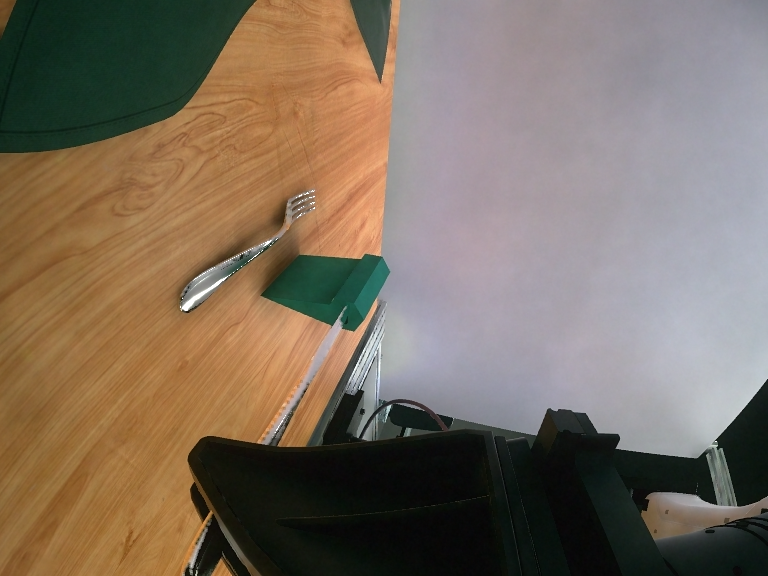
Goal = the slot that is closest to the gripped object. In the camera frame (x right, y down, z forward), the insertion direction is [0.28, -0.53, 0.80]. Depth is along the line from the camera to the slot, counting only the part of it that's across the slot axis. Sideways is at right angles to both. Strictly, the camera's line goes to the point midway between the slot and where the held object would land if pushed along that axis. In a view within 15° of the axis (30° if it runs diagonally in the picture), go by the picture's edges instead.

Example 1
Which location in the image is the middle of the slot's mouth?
x=344, y=315
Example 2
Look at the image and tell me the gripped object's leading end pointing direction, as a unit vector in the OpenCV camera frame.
[0.12, -0.29, 0.95]
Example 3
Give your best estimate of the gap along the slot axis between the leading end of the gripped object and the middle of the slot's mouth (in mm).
2
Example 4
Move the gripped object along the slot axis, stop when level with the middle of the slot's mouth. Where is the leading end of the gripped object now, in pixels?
x=350, y=305
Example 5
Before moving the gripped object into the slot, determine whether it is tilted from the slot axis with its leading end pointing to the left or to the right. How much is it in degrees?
0.2° left
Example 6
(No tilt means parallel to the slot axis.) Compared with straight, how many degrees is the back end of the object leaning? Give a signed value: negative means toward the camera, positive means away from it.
-18.9°
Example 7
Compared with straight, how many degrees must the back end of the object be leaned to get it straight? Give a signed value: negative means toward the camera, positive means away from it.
+18.9°
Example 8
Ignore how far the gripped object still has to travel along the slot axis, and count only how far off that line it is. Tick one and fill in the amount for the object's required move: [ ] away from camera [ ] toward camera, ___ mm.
Away from camera, 10 mm
